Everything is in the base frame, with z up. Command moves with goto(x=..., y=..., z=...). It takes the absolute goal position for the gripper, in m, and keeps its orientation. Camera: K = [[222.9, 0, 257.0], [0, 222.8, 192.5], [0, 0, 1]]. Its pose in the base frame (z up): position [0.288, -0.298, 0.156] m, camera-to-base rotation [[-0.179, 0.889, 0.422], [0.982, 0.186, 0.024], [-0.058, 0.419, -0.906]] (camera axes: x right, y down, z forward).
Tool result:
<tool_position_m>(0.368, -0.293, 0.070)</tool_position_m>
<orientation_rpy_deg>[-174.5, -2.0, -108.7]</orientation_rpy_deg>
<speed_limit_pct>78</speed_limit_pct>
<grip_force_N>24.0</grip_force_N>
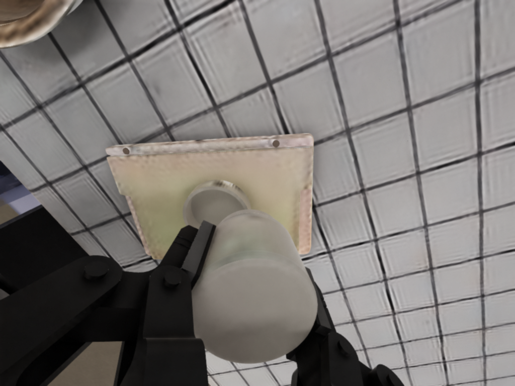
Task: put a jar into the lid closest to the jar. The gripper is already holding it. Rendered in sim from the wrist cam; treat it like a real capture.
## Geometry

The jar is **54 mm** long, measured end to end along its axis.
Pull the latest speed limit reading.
78%

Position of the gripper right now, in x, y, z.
(0.368, -0.293, 0.070)
